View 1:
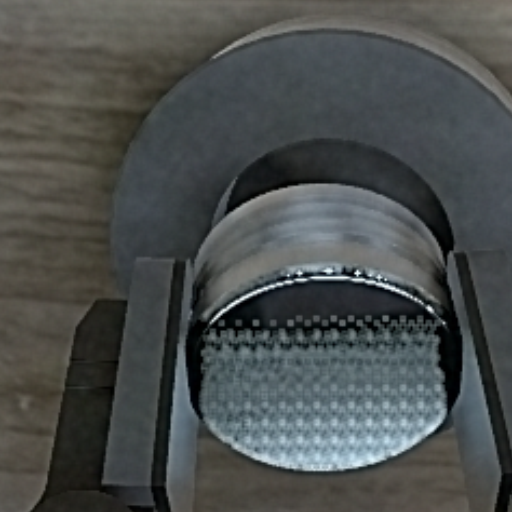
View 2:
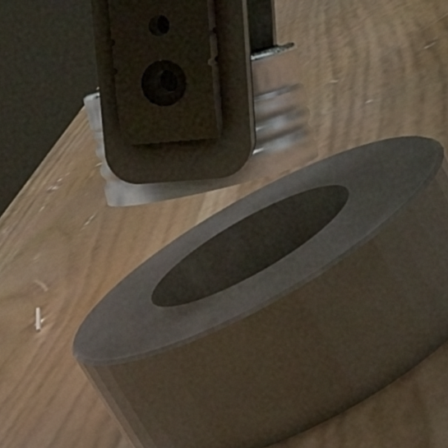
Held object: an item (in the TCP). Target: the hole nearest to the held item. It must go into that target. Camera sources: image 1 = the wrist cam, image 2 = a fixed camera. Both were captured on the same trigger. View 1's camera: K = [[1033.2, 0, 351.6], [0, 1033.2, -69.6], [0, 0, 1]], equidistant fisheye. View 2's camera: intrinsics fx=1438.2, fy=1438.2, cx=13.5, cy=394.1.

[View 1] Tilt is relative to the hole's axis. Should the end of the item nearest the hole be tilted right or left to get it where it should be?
right
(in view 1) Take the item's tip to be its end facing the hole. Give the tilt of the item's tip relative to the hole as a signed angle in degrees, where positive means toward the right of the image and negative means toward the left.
-12.7°
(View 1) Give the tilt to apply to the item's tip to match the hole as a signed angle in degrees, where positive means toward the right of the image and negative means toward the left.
+12.7°
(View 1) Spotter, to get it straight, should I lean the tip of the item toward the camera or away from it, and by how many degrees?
Away from the camera, 13.0°
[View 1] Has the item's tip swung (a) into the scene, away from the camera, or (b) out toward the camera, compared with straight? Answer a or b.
b
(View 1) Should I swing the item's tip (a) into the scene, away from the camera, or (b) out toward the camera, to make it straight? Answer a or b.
a
